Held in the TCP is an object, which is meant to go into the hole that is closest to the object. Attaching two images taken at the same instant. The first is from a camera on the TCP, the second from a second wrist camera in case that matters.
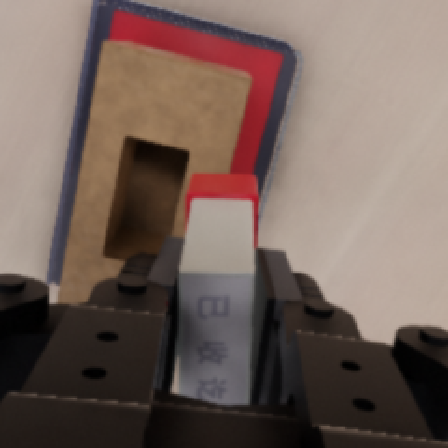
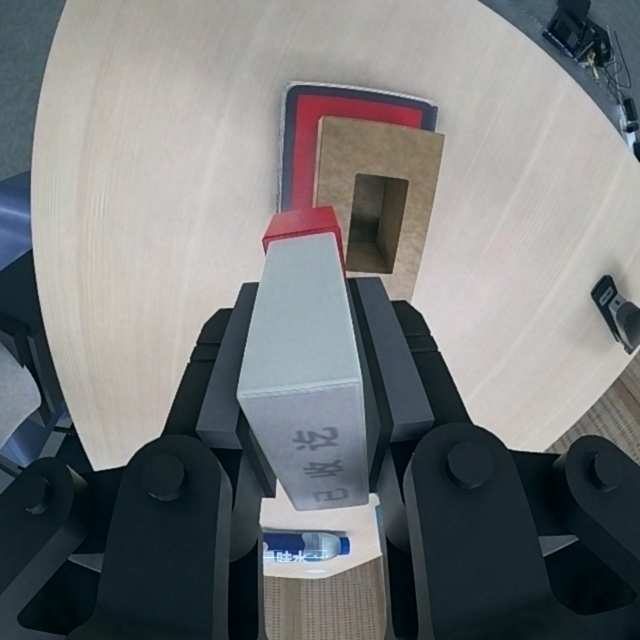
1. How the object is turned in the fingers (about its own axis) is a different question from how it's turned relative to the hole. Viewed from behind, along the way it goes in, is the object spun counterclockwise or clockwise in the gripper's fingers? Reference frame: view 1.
counterclockwise

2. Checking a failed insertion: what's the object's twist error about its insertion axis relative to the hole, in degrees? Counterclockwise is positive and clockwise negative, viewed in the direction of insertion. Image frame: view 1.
12°

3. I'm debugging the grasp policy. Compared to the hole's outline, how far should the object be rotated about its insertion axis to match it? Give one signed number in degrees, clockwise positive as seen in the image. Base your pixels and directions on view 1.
12°

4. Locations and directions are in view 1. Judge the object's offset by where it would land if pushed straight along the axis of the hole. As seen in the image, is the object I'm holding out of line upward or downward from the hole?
downward

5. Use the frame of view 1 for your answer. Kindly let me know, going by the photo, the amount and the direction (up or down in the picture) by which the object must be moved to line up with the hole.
Up, 1.4 mm

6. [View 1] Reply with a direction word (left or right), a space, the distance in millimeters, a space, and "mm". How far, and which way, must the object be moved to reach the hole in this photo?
left 26.3 mm

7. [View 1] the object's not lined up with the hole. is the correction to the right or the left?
to the left

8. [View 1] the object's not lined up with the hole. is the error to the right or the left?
to the right
